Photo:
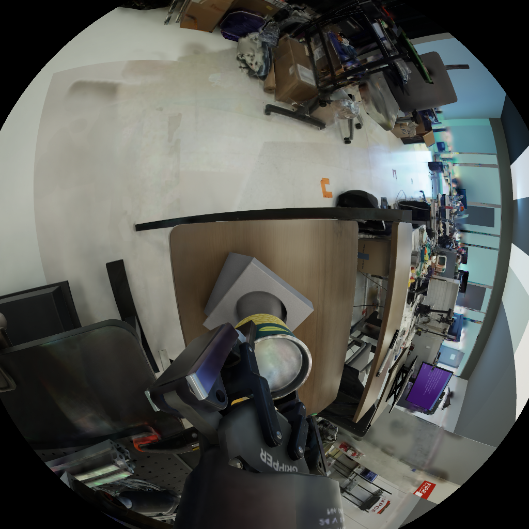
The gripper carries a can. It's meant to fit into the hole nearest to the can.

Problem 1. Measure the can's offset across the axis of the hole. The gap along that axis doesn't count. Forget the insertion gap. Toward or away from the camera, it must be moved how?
Toward the camera
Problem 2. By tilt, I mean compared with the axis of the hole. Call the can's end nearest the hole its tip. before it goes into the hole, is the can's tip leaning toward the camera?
no
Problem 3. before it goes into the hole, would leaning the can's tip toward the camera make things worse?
no
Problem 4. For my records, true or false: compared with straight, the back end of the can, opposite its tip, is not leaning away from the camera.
True
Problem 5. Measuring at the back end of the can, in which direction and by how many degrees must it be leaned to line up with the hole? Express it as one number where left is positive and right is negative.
+15°
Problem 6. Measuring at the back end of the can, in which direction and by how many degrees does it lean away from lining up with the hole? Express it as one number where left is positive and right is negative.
-15°
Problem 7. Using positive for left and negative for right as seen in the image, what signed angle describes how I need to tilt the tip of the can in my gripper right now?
-15°
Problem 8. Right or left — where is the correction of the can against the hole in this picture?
Left
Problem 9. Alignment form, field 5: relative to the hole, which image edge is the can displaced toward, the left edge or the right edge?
Right edge
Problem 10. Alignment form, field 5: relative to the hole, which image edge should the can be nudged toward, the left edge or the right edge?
Left edge
